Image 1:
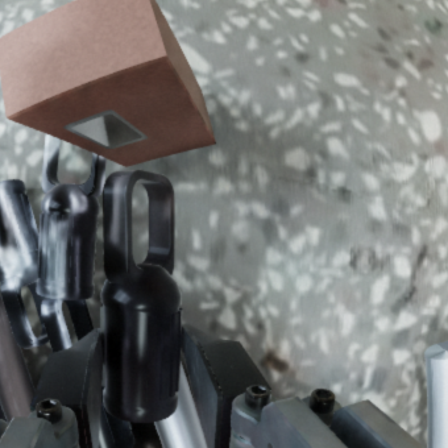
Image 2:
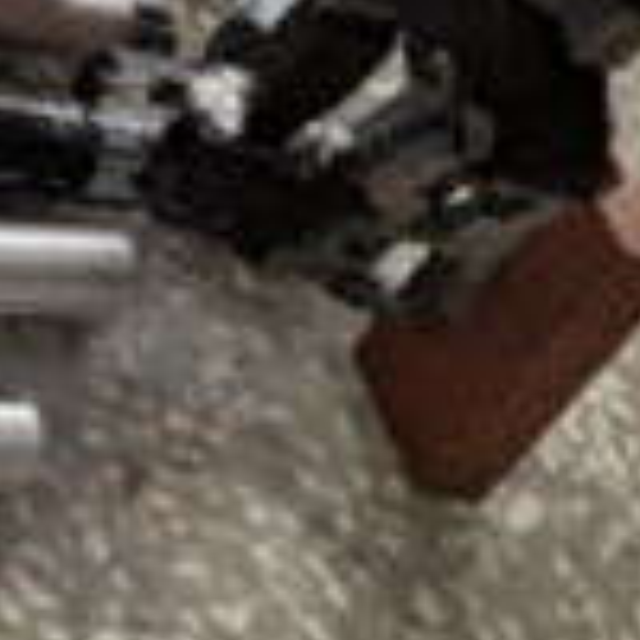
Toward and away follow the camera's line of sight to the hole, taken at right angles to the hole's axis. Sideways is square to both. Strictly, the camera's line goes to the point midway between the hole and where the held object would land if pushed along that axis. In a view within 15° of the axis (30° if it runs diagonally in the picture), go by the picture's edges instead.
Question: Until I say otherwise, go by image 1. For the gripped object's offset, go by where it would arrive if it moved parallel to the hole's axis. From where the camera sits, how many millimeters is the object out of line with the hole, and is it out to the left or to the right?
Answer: 7 mm, to the right

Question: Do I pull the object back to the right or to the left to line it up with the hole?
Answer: left

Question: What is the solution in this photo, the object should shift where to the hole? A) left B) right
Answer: A

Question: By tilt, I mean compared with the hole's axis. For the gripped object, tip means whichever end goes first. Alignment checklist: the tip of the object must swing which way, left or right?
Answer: left

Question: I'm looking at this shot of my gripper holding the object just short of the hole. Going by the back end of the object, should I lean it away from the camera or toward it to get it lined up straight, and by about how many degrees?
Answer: Toward the camera, 5°

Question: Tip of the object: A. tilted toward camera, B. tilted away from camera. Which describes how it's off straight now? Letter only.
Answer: A

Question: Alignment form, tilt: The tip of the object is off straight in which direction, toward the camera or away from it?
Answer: The tip is off straight by 5° toward the camera.
